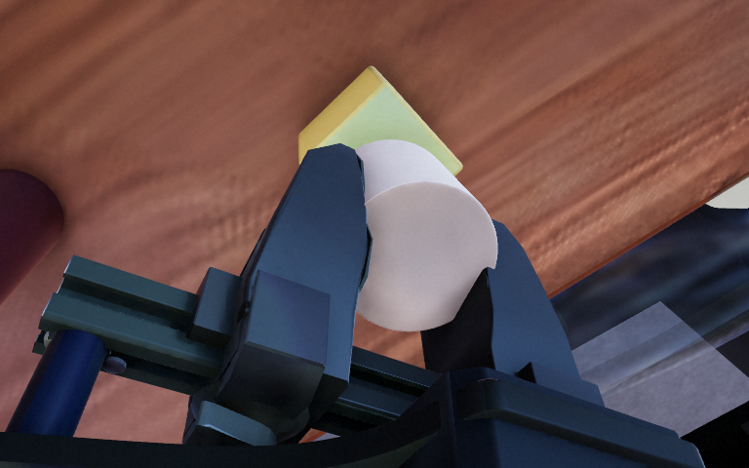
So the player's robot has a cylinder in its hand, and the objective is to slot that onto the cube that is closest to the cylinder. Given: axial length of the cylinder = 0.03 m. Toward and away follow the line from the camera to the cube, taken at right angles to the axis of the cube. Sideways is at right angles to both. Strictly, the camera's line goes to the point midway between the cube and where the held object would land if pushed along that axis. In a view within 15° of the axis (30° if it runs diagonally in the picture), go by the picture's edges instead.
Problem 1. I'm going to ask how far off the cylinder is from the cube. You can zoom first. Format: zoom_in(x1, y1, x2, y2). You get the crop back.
zoom_in(220, 0, 560, 340)
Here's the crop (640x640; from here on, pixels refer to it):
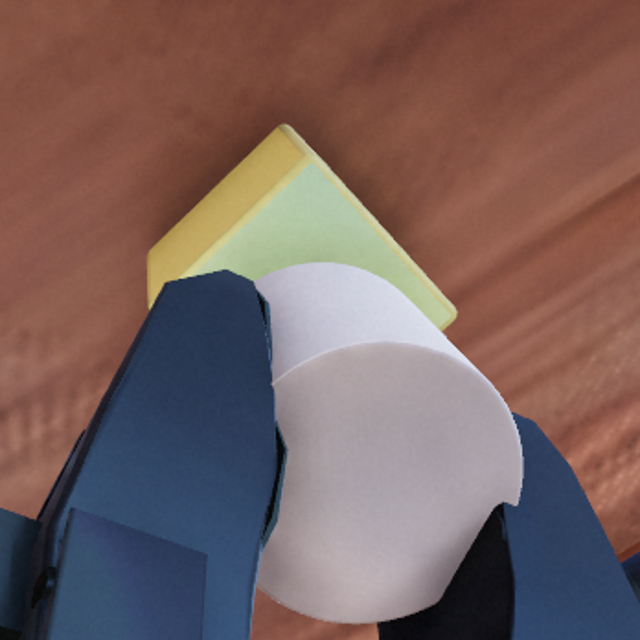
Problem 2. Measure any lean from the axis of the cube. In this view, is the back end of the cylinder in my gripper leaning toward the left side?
No
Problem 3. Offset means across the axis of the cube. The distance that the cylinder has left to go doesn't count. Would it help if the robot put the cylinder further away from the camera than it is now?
No
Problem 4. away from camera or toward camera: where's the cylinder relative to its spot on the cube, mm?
away from camera, 2.6 mm
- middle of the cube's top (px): [306, 313]
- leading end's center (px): [315, 383]
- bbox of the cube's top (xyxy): [142, 147, 464, 462]
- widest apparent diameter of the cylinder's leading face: 249 px
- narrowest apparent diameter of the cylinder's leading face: 229 px
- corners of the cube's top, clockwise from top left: [142, 310], [312, 147], [464, 316], [300, 462]
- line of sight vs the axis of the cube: 17.9 degrees
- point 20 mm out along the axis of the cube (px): [330, 361]
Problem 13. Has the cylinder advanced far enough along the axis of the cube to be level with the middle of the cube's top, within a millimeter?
no
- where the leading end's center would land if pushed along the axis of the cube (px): [295, 339]
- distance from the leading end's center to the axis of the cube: 3.7 mm
